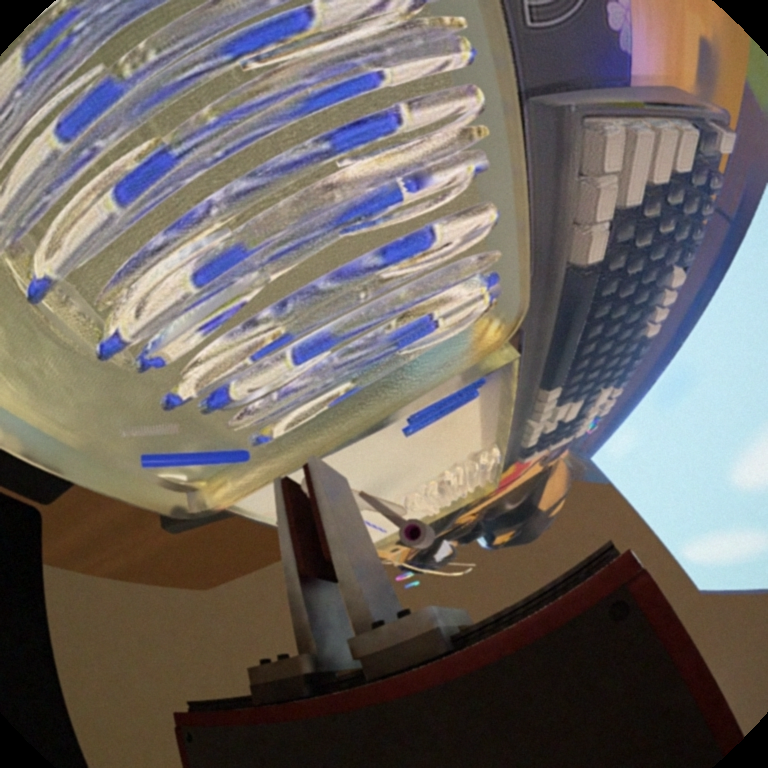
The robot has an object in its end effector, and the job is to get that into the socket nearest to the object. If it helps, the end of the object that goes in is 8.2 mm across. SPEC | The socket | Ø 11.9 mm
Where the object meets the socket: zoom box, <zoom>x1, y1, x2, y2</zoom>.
<zoom>370, 470, 470, 570</zoom>
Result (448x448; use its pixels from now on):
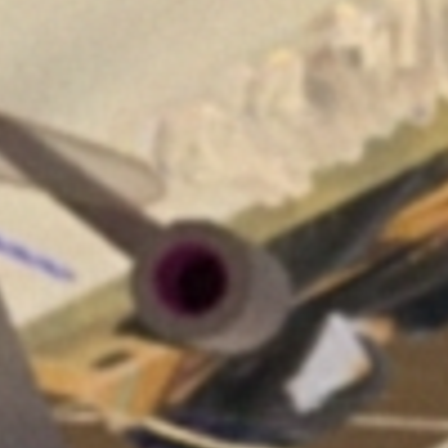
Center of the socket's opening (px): (190, 279)
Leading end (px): (157, 190)
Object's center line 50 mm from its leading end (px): (44, 159)
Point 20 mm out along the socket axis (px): (163, 269)
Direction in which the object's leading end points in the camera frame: [0.36, 0.42, 0.84]

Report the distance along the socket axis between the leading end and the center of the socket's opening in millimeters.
Can't tell exactly from nearly end-on: roughly 0 to 24 mm. A look from the side would help.
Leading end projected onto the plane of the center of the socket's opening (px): (180, 203)
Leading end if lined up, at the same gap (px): (168, 271)

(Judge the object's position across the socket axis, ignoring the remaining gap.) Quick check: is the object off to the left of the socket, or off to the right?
It's off to the left.

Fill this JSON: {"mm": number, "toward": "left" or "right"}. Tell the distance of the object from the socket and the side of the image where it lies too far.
{"mm": 2, "toward": "left"}

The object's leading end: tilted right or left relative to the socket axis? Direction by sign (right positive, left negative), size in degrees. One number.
4

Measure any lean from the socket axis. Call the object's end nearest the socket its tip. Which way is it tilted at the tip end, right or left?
right

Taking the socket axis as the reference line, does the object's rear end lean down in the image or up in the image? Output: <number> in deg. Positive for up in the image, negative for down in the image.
-3

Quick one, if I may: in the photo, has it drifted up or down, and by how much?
Up, 14 mm

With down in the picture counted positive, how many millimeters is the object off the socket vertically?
-14 mm
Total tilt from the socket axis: 5°
